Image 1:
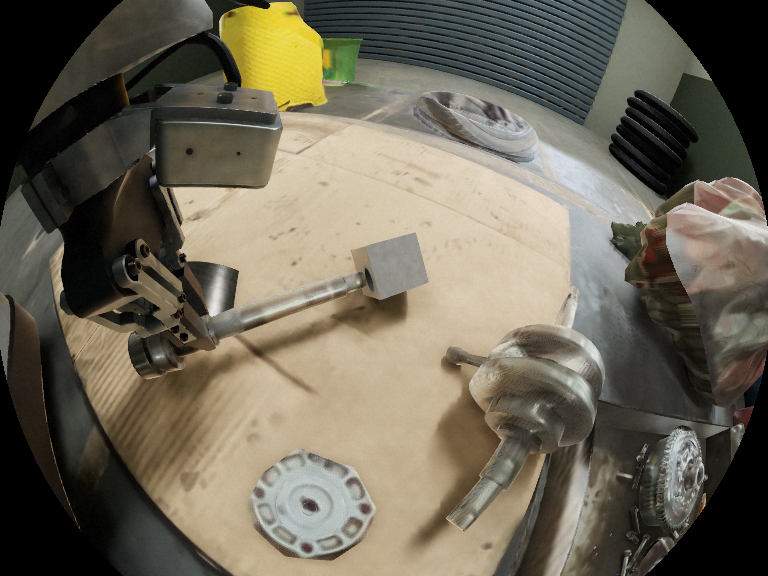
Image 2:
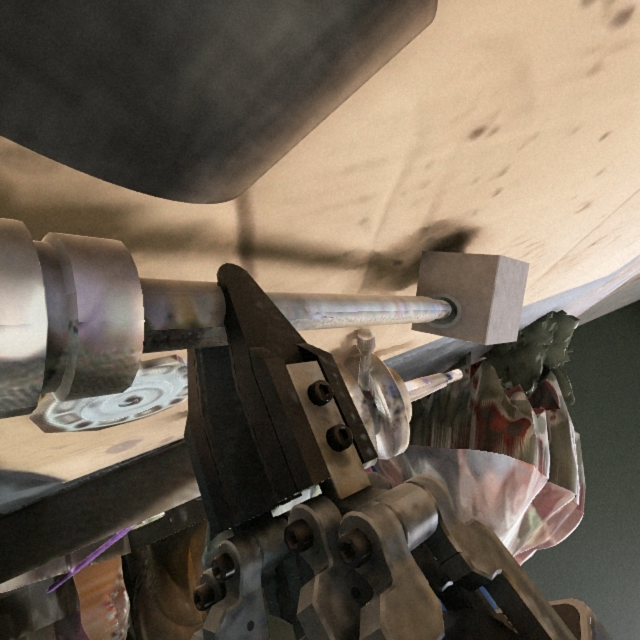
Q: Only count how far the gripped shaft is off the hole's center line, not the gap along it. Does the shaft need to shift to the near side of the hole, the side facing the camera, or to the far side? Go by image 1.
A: near
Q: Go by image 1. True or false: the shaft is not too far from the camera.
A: False
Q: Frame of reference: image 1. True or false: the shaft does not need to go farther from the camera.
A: True
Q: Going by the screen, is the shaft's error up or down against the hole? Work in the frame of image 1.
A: The error is up on the screen.
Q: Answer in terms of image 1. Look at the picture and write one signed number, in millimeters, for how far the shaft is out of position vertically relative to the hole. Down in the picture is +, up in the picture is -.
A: -1.7 mm
